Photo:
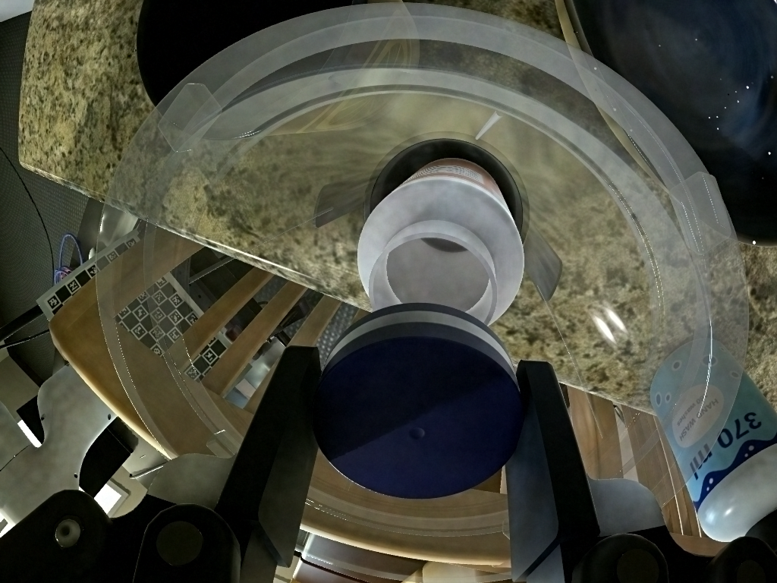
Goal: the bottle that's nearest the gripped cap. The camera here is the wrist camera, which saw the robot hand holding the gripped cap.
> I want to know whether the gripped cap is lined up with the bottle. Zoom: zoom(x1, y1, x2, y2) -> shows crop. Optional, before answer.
zoom(250, 160, 670, 580)
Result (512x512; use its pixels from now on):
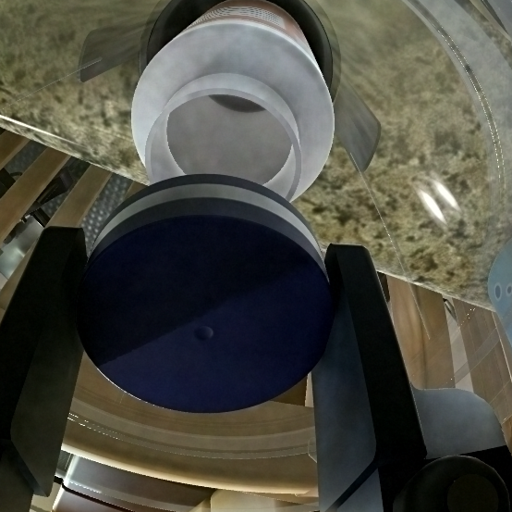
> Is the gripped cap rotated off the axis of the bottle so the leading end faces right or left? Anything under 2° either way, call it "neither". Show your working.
Leading end at (205, 282)
10 mm back along its center line: (204, 319)
If it were straight, that would be at (195, 323)
The difference has a component of 7.0 px right
At about 6.53 px/mm, that's 7.0 / 6.53 = 1.1 mm
Its tail end leans asin(1.1 / 10) = 6° that way, so its leading end points left
Answer: left
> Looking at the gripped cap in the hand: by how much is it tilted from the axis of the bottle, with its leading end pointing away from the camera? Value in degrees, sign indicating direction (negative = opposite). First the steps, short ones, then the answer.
Leading end at (205, 282)
10 mm back along its center line: (204, 319)
If it were straight, that would be at (195, 323)
The difference has a component of 5.6 px towards the camera
At about 4.44 px/mm, that's 5.6 / 4.44 = 1.3 mm
Its tail end leans asin(1.3 / 10) = 7° that way, so its leading end points away from the camera
Answer: 7
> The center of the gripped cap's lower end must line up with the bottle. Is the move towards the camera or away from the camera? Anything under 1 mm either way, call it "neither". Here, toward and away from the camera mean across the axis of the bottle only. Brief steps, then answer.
Leading end at (205, 282), bottle at (221, 165)
Gap along the axis ≈ 21.5 mm
Pushed straight on, it lands at (220, 215)
Its miss has a component of 49.5 px away from the camera
Scale that way ≈ 4.26 px/mm
Offset = 49.5 / 4.26 = 11.6 mm
Answer: towards
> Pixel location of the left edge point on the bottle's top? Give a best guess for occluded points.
(144, 147)
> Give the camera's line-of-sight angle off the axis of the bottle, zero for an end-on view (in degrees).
26
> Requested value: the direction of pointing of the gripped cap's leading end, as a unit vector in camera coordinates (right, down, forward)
[0.09, -0.33, 0.94]
